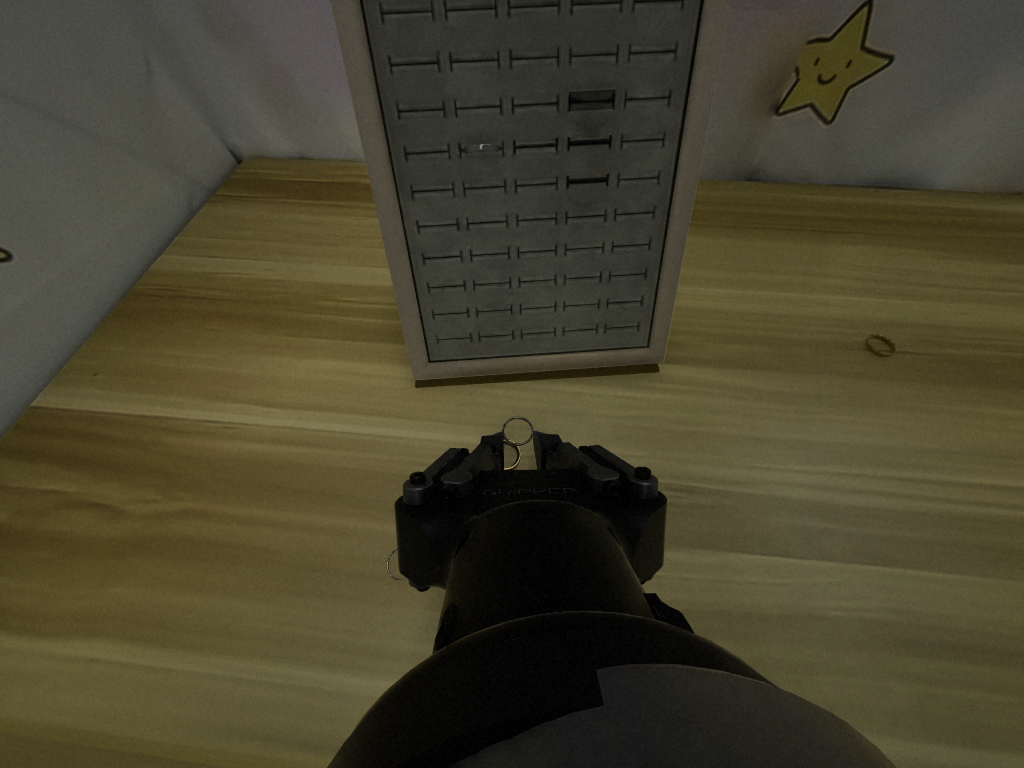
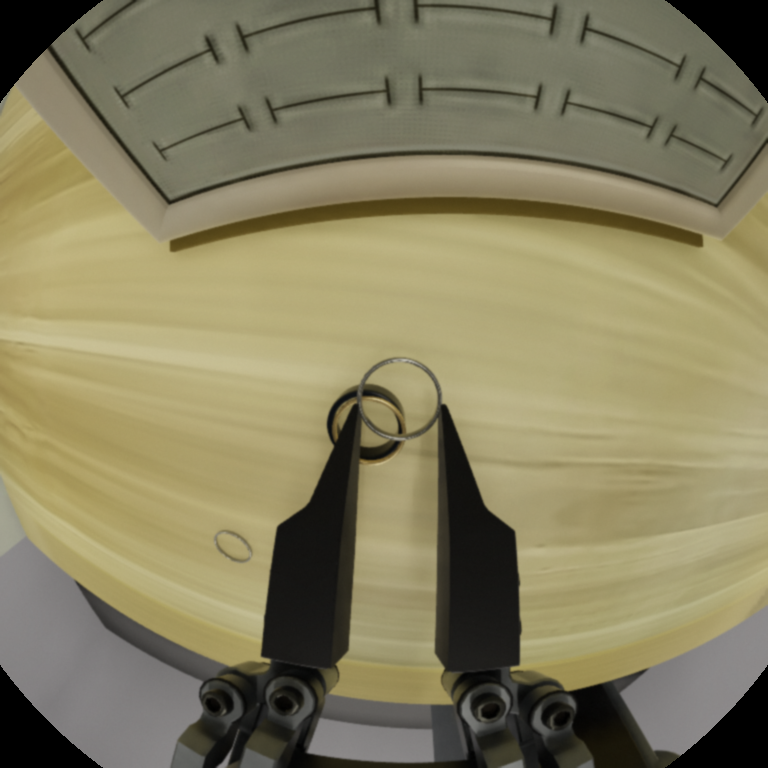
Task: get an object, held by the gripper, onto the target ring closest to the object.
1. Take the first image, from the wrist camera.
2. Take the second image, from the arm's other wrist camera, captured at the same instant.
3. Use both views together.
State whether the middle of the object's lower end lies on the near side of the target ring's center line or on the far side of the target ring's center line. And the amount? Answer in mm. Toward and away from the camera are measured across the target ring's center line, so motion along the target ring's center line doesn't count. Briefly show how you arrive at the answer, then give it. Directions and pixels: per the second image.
The second image: leading end at (399, 398), target ring at (368, 433)
The first image: leading end at (517, 431), target ring at (505, 453)
Let g be the gap along the axis, d the offset away from the second image's camera, and s the offset to the right in the second image
s ≈ 6.2 mm
In the second image it looks -10.5 mm out along the axis: 0.42 g + 0.91 d - 0.07 s = -10.5
In the first image it looks 14.2 mm out along the axis: 0.31 g - 0.92 d - 0.22 s = 14.2
Solving: g = 7.3 mm, d = -14.4 mm
Answer: near side, 14.4 mm

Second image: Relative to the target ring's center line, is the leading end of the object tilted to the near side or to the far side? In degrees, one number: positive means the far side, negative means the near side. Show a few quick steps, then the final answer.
If it were straight, the object would be seen about 18° from end-on
It's seen about 15° from end-on
Its rear end leans 18 - 15 = 3° to the near side, so its leading end points to the far side
Answer: 3

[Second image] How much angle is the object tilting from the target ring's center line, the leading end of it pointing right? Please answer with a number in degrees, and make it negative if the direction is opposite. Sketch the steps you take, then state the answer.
Leading end at (399, 398)
10 mm back along its center line: (398, 409)
If it were straight, that would be at (398, 412)
The difference has a component of 0.0 px left
At about 4.53 px/mm, that's 0.0 / 4.53 = 0.0 mm
Its rear end leans asin(0.0 / 10) = 0° that way
Answer: 0
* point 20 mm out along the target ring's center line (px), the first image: (504, 443)
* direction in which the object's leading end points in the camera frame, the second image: [0.06, -0.21, 0.98]
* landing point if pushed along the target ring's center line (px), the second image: (400, 390)
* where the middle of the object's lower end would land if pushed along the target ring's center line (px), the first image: (517, 435)

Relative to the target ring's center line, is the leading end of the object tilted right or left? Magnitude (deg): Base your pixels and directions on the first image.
left, 1°
